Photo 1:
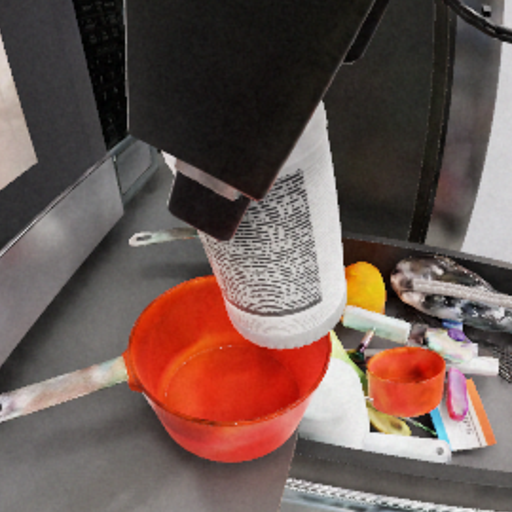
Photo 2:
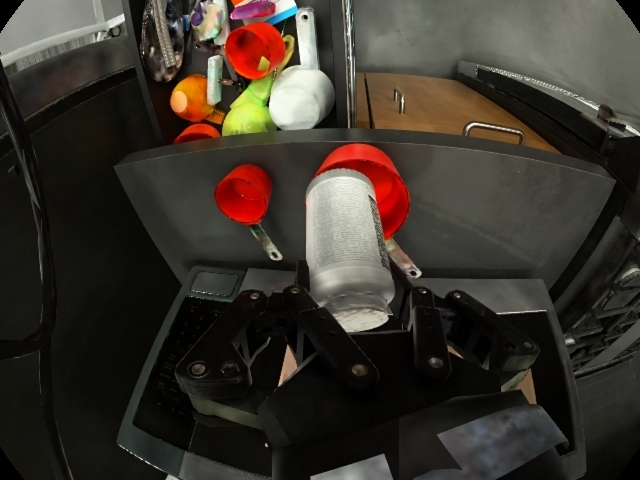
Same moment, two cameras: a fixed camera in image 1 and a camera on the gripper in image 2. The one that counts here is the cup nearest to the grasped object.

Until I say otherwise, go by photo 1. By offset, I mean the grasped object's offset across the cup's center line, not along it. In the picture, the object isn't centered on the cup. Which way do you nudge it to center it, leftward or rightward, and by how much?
Leftward, 26.4 mm
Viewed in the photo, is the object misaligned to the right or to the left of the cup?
Right
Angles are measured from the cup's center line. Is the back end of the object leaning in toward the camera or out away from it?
toward
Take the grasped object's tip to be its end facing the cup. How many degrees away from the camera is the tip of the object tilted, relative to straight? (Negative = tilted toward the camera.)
6.1°
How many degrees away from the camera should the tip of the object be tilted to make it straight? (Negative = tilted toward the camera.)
-6.1°
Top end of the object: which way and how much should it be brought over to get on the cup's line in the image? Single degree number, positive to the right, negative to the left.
11.9°
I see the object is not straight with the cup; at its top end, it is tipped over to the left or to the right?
It is tipped to the left.
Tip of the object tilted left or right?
Right
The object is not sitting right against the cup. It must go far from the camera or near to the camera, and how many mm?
Near to the camera, by 8.8 mm.
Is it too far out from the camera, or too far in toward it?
Too far out from the camera, 8.8 mm.
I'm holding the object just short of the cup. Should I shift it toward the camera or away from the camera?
I should shift it toward the camera.
